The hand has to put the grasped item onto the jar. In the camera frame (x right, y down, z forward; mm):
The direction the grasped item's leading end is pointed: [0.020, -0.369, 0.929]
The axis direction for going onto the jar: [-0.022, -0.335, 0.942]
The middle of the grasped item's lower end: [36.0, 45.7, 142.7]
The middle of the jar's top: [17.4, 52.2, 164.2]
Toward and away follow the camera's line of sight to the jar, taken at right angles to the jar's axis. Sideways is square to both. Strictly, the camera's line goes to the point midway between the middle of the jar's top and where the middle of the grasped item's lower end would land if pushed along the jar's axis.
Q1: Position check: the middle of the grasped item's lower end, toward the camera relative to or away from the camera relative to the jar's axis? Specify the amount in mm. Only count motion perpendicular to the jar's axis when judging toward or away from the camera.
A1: 7.5 mm toward

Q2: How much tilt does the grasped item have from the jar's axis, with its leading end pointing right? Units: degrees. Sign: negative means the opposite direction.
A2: 2.9

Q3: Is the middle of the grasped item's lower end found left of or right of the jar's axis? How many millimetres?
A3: 21.3 mm right

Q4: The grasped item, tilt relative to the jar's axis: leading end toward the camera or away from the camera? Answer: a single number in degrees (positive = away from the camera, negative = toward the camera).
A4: -1.3
